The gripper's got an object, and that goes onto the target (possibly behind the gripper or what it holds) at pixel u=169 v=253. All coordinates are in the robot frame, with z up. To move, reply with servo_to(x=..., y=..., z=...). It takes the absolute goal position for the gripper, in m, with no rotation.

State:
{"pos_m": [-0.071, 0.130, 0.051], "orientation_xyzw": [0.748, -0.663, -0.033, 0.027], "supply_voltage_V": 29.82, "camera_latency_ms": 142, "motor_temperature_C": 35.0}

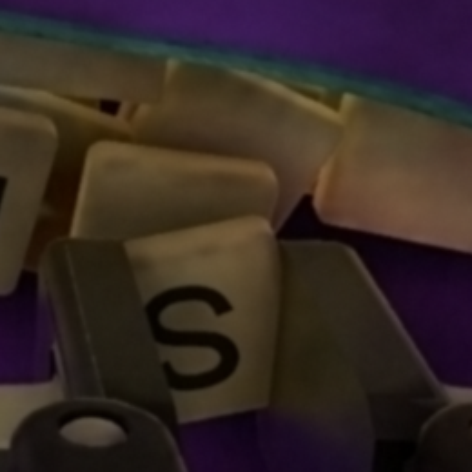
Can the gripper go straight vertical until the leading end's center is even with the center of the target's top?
servo_to(x=-0.071, y=0.130, z=0.044)

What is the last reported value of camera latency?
142 ms
